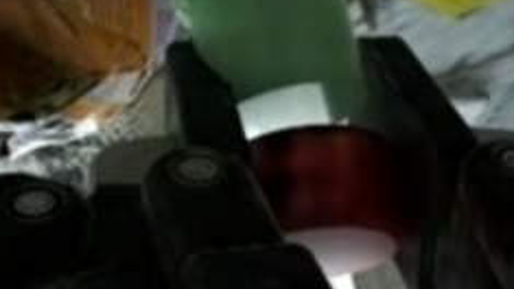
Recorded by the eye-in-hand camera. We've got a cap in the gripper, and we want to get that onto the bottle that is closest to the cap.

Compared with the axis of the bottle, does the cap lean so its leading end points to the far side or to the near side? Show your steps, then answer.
If it were straight, the cap would be seen about 73° from end-on
It's seen about 67° from end-on
Its rear end leans 73 - 67 = 6° to the near side, so its leading end points to the far side
Final answer: far side
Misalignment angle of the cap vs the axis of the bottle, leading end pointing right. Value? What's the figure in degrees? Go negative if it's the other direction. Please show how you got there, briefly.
Leading end at (301, 161)
10 mm back along its center line: (312, 231)
If it were straight, that would be at (319, 232)
The difference has a component of 5.8 px left
At about 7.69 px/mm, that's 5.8 / 7.69 = 0.8 mm
Its rear end leans asin(0.8 / 10) = 5° that way, so its leading end points right
Final answer: 5
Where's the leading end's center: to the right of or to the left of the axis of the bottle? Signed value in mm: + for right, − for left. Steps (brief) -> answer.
Leading end at (301, 161), bottle at (291, 113)
Gap along the axis ≈ 6.8 mm
Pushed straight on, it lands at (290, 114)
Its miss has a component of 0.7 px left
Scale that way ≈ 7.34 px/mm
Offset = 0.7 / 7.34 = 0.1 mm
Final answer: -0.1
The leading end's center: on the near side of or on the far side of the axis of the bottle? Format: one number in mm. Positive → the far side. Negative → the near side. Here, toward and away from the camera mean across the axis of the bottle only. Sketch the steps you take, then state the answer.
Leading end at (301, 161), bottle at (291, 113)
Gap along the axis ≈ 6.8 mm
Pushed straight on, it lands at (290, 114)
Its miss has a component of 0.9 px to the far side
Scale that way ≈ 2.37 px/mm
Offset = 0.9 / 2.37 = 0.4 mm
Final answer: 0.4
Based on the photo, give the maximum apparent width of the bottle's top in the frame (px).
159 px
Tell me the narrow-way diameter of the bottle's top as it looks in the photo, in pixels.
52 px
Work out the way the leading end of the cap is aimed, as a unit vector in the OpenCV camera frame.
[-0.05, -0.87, 0.50]
